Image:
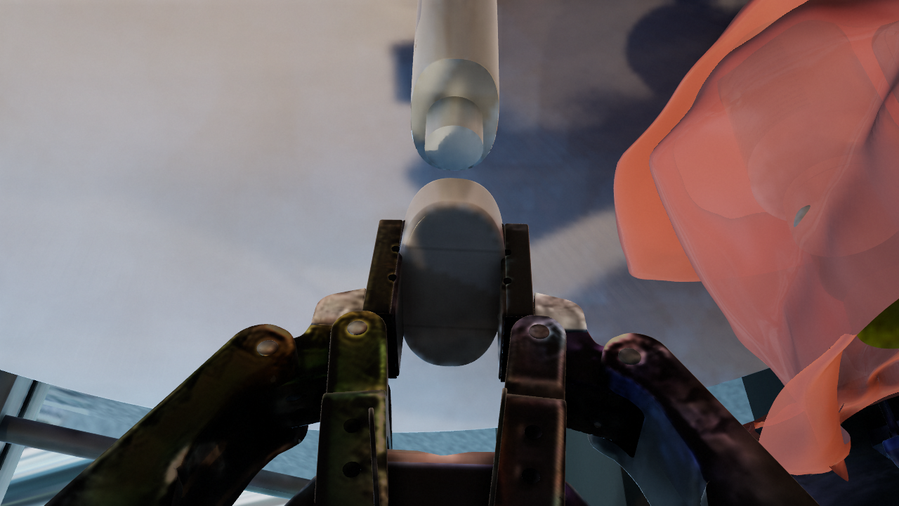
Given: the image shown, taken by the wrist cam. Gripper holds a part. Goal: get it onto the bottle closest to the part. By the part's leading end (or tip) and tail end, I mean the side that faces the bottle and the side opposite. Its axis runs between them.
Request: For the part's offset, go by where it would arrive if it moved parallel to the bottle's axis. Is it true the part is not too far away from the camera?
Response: No
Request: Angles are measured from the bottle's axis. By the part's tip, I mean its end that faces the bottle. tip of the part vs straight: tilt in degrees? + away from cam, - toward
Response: +27°
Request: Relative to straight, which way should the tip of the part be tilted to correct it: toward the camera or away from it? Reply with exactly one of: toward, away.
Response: toward
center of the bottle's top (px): (453, 148)
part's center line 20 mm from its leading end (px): (450, 288)
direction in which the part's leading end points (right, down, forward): [0.02, -0.38, 0.93]
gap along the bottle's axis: 40.9 mm
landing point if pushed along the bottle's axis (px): (454, 157)
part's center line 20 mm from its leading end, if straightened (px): (449, 317)
